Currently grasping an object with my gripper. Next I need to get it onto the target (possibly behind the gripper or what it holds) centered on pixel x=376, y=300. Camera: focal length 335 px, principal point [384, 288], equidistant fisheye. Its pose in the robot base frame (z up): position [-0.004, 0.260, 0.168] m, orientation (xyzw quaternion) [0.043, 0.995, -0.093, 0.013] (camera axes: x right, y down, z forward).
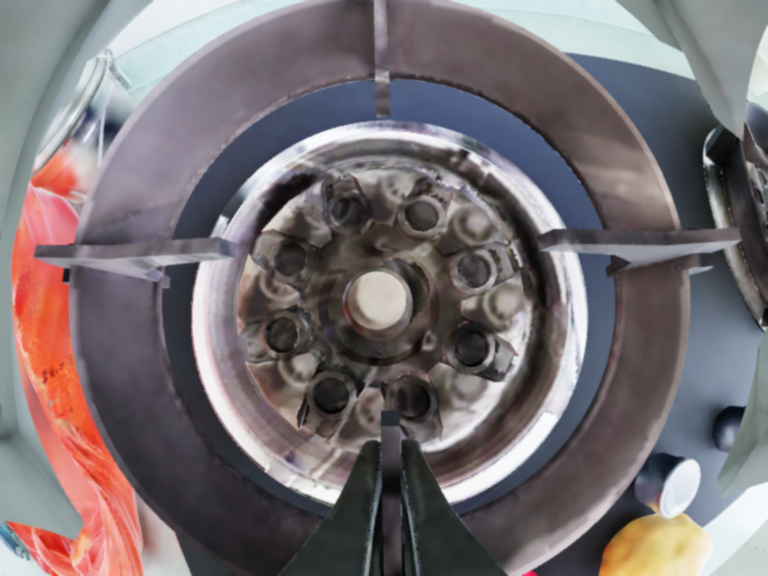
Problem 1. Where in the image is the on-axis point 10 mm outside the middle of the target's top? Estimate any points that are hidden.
[375, 296]

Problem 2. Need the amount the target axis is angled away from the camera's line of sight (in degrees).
9

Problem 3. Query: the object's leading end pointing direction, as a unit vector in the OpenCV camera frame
[0.02, 0.19, 0.98]

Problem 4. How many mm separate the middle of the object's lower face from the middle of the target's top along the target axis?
Hard to tell when looking along the axis: probably 9 to 24 mm. A look from the side would help.

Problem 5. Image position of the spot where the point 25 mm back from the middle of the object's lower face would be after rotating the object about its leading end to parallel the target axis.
[385, 260]

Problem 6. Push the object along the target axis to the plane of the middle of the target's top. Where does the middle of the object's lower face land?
[388, 283]

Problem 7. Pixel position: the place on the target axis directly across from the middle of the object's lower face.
[374, 295]

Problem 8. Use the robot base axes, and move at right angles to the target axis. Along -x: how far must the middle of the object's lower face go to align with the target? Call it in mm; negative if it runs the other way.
-5.9

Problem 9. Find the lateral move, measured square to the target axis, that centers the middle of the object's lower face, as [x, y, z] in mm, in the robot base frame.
[5.9, 6.9, 0.0]

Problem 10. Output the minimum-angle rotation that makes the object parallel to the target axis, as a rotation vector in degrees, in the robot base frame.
[0, 1, 0]

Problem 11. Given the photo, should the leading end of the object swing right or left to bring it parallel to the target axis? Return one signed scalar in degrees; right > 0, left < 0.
1

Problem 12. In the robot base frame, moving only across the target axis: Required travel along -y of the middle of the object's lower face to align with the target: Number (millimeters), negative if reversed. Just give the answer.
-6.9

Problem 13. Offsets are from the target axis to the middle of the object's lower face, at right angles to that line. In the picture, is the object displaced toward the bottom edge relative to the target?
No

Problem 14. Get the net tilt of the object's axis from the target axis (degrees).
1
